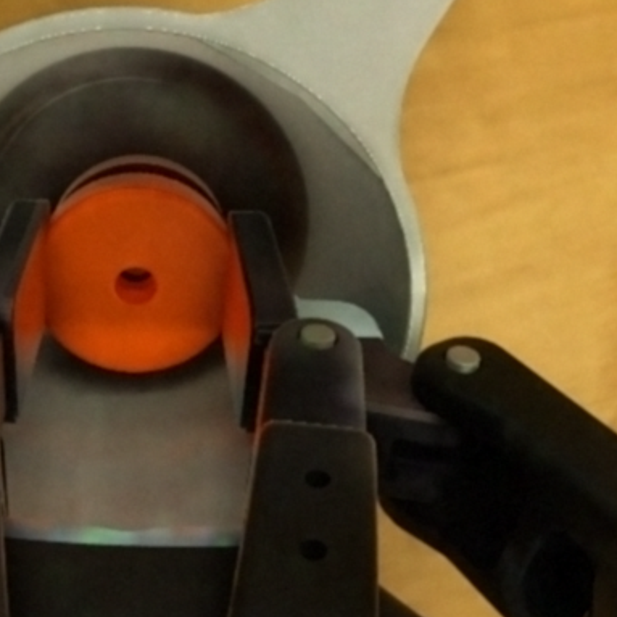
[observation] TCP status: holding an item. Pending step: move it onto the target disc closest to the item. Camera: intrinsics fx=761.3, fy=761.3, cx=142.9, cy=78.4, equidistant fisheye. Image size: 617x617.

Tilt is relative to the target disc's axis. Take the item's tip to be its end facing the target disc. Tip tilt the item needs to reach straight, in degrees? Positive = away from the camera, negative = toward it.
+5°

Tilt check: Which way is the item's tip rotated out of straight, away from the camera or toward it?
The tip is rotated 5° toward the camera.

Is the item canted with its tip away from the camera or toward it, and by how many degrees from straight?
Tip toward the camera, 5°
